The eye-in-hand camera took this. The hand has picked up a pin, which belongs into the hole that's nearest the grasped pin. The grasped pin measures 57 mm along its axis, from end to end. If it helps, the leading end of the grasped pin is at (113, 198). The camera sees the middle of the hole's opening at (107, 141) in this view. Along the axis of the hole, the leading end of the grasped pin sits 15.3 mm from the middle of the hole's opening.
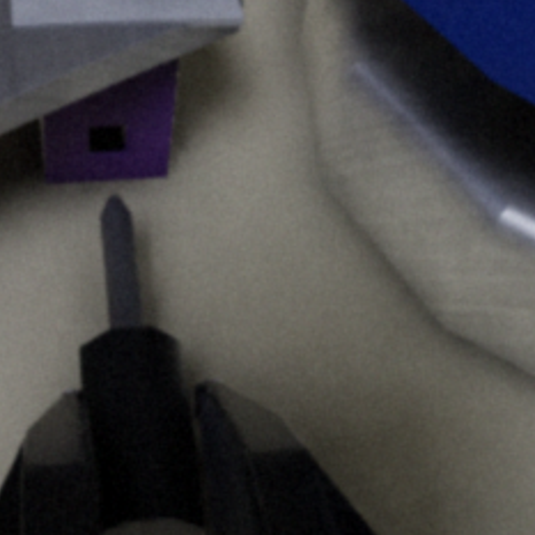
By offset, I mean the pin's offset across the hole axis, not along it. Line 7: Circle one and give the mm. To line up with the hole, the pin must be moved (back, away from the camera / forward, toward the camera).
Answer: Back, away from the camera, 2.5 mm
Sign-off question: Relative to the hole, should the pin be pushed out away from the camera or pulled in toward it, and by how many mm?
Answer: Out away from the camera, 2.5 mm
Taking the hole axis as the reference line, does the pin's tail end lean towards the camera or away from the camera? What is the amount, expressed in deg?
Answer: 1° towards
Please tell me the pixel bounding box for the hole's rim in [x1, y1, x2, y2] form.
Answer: [89, 126, 126, 155]
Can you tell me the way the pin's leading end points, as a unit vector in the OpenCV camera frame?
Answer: [-0.06, -0.83, 0.56]
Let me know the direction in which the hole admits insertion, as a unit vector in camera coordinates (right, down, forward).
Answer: [-0.09, -0.83, 0.55]
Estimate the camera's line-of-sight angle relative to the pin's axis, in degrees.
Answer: 48
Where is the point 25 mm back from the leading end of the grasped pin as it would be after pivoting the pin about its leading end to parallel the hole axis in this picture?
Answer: (131, 329)
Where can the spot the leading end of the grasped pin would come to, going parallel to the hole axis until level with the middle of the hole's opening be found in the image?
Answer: (104, 131)
